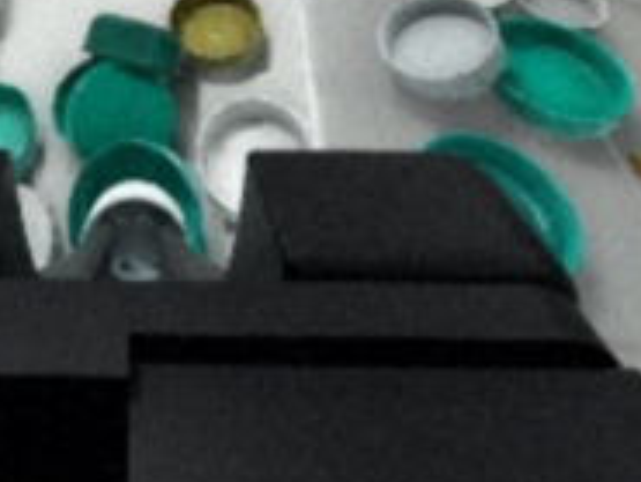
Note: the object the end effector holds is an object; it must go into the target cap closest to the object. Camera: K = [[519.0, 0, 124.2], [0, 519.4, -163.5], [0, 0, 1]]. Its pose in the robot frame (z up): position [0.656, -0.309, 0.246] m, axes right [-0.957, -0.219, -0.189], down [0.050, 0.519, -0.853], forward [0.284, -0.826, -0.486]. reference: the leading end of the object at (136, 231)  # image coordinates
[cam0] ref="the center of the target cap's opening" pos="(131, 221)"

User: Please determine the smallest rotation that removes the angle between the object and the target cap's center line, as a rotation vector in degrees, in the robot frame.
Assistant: [16, 11, -8]

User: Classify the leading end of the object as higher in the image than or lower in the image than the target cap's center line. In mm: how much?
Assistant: Higher, 2.0 mm

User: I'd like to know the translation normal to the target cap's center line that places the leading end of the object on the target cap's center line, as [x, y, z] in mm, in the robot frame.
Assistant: [5.7, 1.9, -1.4]

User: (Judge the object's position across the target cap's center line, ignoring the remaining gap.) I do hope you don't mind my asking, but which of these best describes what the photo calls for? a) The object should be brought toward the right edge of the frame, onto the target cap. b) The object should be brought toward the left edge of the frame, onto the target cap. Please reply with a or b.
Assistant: b

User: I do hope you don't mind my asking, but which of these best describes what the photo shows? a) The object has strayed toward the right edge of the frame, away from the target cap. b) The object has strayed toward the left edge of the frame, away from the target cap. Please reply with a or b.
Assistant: a

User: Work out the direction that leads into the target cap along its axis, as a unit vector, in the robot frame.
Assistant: [0.00, -0.60, -0.80]

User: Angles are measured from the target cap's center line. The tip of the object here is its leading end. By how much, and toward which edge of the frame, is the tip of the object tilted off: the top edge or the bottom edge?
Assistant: 16.6° toward the top edge

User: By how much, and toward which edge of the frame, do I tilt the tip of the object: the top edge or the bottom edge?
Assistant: 16.6° toward the bottom edge

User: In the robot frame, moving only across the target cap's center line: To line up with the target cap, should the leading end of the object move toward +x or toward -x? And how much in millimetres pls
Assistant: +x, 5.7 mm

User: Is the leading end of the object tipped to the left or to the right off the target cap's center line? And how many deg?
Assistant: Left, 12.9°

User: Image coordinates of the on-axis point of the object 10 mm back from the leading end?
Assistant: (135, 257)

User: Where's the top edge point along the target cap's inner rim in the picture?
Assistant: (131, 144)

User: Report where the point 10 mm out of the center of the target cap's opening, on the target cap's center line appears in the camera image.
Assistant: (121, 231)

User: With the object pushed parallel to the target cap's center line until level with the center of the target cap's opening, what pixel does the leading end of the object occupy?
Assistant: (150, 214)

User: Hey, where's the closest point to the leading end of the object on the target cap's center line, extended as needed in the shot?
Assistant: (115, 238)
